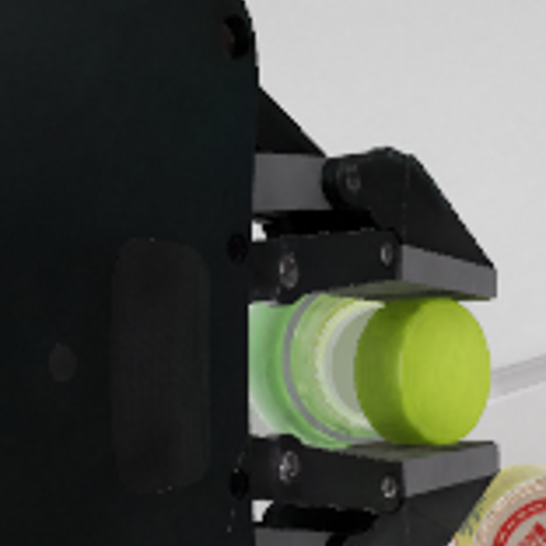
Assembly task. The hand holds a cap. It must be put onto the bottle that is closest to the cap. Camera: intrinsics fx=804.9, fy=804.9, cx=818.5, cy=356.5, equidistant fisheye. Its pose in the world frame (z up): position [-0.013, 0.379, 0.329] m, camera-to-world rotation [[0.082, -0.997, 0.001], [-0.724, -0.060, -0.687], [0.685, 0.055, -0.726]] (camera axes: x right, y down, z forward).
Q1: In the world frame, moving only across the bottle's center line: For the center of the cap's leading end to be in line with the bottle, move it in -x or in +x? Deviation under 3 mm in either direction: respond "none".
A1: none
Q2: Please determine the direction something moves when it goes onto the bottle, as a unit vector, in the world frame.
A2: [0.00, 0.00, -1.00]
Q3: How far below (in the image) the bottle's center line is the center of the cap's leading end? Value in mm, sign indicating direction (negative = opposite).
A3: 1
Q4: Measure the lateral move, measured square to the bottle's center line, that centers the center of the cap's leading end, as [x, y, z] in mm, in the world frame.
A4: [0.4, 1.9, 0.0]
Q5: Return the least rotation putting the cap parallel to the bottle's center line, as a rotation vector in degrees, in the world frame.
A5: [-30, -6, 0]
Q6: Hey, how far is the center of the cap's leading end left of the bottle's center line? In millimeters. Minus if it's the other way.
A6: -2
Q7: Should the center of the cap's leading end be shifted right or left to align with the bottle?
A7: left
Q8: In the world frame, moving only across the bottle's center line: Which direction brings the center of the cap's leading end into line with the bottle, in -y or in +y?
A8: +y
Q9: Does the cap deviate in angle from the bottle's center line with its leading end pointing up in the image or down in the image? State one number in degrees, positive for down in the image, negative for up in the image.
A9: 2
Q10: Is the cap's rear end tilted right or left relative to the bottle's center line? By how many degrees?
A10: 31° right
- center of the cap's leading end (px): (406, 372)
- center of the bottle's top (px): (386, 365)
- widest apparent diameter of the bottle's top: 118 px
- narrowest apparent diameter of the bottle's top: 110 px
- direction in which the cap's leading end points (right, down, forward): [-0.96, 0.02, 0.27]
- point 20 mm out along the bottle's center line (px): (408, 372)
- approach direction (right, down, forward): [-0.68, -0.06, 0.73]
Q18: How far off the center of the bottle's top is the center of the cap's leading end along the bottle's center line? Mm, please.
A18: Can't tell exactly from nearly end-on: roughly 3 to 22 mm. A look from the side would settle it.
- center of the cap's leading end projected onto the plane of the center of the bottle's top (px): (394, 368)
